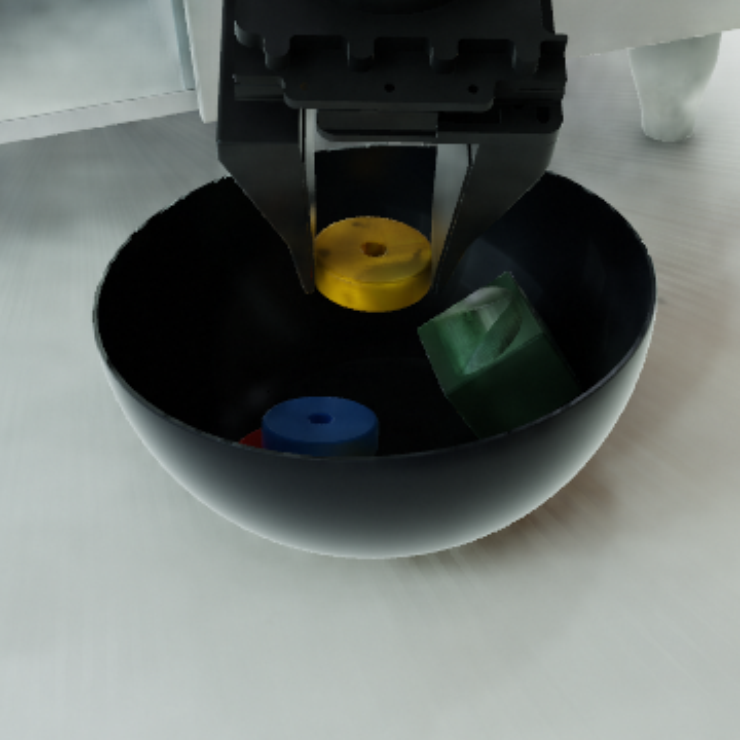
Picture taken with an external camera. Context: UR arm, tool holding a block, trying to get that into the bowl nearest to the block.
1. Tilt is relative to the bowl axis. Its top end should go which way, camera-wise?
Away from the camera.

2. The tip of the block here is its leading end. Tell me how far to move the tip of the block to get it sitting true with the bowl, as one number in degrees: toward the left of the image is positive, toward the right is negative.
-7°

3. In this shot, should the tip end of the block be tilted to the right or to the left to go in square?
It should be tilted to the right.

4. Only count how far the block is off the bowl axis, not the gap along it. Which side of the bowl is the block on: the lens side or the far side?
the lens side

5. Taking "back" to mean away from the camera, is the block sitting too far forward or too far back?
too far forward
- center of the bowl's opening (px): [373, 276]
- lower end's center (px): [371, 277]
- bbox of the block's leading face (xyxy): [310, 242, 431, 314]
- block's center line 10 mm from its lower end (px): [373, 250]
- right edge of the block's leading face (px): [431, 279]
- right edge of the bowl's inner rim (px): [645, 257]
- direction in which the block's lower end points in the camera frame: [-0.07, 0.81, 0.58]
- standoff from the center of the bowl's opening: 0.005 m
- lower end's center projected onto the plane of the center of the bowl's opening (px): [372, 291]
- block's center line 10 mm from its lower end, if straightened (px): [369, 249]
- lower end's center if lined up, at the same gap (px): [372, 262]
